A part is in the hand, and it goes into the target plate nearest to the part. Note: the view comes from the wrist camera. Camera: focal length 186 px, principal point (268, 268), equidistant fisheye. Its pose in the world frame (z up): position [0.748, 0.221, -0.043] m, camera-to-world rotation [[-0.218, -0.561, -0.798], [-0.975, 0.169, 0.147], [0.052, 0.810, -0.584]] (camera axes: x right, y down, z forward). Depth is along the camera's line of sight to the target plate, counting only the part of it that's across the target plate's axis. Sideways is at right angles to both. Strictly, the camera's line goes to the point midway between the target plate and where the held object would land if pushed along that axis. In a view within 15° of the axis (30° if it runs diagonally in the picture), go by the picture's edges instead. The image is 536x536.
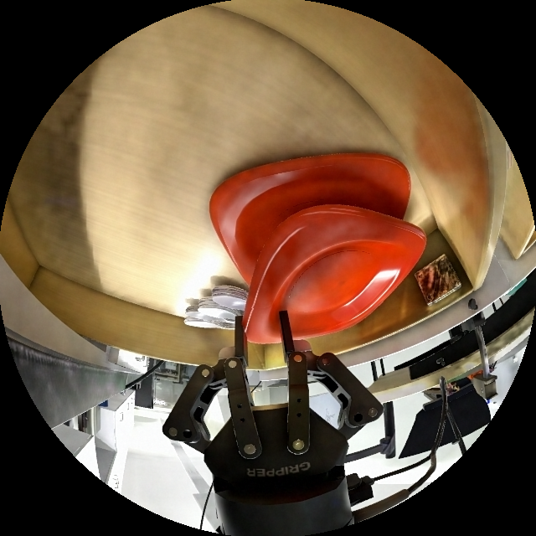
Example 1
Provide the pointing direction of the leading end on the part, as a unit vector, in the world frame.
[-0.08, 0.19, -0.98]
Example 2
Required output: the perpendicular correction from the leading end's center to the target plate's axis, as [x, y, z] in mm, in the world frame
[16.5, 5.7, 0.0]
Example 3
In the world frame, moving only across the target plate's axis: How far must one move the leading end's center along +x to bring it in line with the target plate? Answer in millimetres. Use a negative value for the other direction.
16
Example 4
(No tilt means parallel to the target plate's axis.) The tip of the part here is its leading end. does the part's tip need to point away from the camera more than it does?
no
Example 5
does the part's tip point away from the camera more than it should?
yes
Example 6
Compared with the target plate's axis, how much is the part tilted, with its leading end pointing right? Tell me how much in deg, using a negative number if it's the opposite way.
-11.5
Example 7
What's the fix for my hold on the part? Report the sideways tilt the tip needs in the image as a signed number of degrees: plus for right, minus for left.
11.5°
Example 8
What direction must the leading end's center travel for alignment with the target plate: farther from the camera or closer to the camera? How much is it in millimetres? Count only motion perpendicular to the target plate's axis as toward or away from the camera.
Closer, 17 mm
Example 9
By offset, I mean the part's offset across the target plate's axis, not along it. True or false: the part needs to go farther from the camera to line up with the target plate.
False
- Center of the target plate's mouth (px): (320, 248)
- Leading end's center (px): (333, 285)
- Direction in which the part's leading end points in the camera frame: [-0.22, -0.72, 0.66]
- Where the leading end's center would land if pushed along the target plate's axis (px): (326, 259)
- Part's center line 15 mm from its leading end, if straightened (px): (337, 301)
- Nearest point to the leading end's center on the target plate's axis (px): (328, 276)
